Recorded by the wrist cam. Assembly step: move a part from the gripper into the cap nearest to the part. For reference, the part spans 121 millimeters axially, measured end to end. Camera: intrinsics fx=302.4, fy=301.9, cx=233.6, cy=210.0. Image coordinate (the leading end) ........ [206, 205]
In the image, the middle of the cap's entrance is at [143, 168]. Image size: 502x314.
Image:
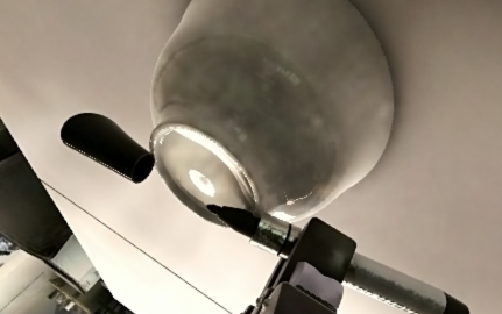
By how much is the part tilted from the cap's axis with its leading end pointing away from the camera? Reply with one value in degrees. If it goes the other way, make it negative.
-11.1

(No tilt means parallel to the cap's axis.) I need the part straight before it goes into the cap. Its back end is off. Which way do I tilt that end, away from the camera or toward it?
Toward the camera.

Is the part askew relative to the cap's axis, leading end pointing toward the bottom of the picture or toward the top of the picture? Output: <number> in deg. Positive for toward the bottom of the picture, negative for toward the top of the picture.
7.1

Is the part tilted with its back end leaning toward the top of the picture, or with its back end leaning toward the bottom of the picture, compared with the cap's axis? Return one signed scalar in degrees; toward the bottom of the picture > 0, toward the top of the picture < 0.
-7.1

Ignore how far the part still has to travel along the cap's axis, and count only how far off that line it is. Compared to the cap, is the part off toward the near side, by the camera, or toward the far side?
Toward the far side, 3.3 mm.

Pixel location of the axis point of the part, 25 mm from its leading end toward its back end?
[258, 228]

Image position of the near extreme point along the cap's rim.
[136, 164]

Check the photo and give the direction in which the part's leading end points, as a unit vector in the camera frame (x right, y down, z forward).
[-0.92, -0.40, 0.00]

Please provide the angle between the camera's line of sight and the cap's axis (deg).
60.3

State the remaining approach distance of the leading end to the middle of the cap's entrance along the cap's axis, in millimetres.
33.2 mm

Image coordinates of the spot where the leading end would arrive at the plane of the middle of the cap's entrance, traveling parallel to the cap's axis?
[146, 170]
